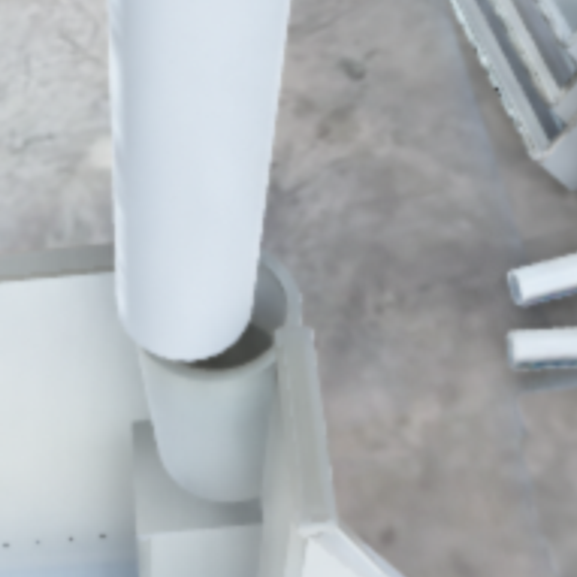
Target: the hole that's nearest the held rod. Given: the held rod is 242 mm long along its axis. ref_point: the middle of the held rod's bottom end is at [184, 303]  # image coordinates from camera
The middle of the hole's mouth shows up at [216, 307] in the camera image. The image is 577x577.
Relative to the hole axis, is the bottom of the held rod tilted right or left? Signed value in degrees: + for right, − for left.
-6

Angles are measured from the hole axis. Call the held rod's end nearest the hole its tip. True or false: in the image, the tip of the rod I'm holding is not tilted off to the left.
False

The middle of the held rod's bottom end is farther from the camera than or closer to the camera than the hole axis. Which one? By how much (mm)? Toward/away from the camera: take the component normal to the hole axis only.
0.2 mm closer

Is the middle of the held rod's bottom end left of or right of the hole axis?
left

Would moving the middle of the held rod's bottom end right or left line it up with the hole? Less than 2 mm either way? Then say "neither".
right

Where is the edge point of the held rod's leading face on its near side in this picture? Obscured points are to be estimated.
[191, 362]

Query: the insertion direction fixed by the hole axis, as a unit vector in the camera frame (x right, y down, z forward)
[0.06, 0.56, 0.83]

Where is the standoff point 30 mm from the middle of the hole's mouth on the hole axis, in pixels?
[197, 130]

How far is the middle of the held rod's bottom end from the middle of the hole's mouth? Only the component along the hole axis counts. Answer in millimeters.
2.0 mm

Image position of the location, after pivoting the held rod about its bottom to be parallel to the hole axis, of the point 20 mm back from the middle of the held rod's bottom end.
[168, 190]
